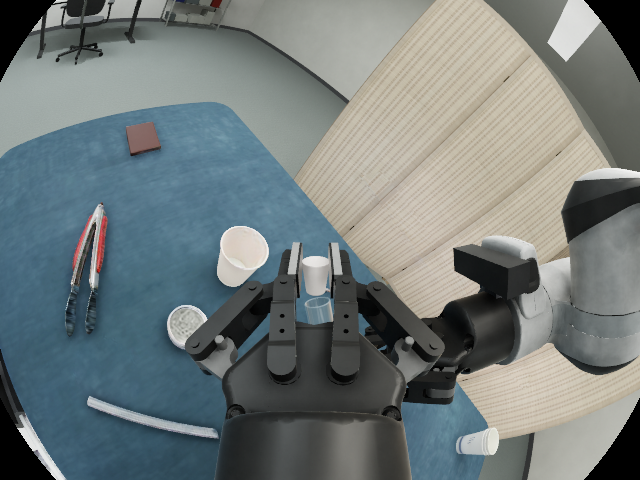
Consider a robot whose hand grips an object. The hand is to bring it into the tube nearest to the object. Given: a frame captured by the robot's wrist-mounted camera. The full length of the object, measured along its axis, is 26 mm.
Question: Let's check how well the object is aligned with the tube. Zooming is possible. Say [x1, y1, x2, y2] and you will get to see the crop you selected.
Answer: [250, 240, 350, 340]
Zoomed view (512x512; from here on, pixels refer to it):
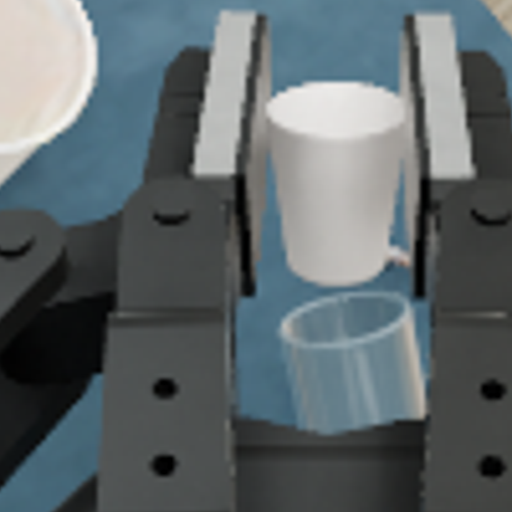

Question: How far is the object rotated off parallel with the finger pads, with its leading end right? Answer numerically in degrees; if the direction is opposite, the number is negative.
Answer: 0

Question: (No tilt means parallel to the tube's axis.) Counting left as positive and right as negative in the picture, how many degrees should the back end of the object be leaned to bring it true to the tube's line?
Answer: 10°

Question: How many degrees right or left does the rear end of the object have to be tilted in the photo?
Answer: 10° left.
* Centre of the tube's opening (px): [344, 315]
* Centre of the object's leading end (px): [336, 263]
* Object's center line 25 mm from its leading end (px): [337, 113]
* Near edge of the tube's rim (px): [348, 338]
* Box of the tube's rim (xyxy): [285, 292, 402, 340]
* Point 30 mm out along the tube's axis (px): [309, 132]
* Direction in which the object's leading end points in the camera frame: [-0.01, 0.95, 0.30]
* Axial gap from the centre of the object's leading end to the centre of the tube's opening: 8.9 mm
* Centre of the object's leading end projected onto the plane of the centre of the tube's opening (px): [346, 315]
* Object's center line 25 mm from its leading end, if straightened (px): [307, 107]
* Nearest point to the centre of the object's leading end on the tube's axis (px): [334, 263]
